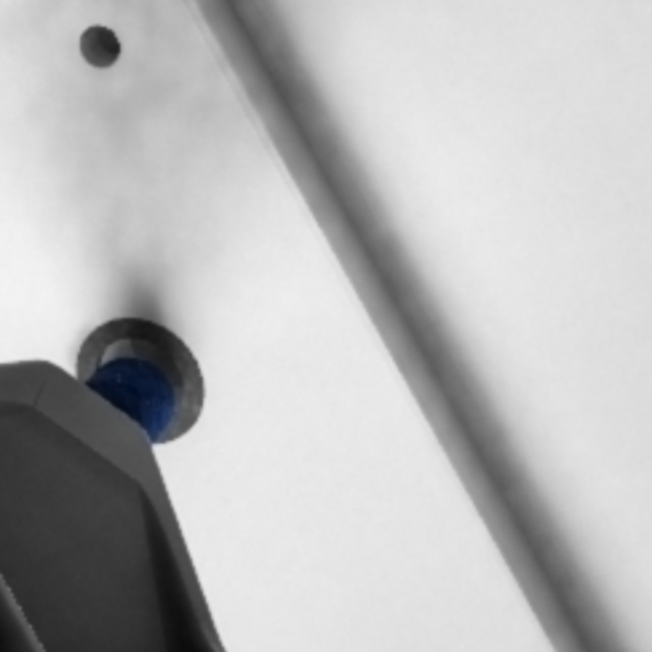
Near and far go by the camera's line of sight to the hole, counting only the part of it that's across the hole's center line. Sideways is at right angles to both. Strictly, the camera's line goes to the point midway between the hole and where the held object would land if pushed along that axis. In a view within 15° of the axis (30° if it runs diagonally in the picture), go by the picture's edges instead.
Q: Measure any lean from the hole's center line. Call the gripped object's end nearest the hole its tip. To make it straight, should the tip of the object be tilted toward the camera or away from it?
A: The tip should be tilted 8.0° toward the camera.
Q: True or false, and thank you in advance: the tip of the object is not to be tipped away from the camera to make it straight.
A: True
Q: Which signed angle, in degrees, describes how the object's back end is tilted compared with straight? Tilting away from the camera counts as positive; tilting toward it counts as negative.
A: -8.0°
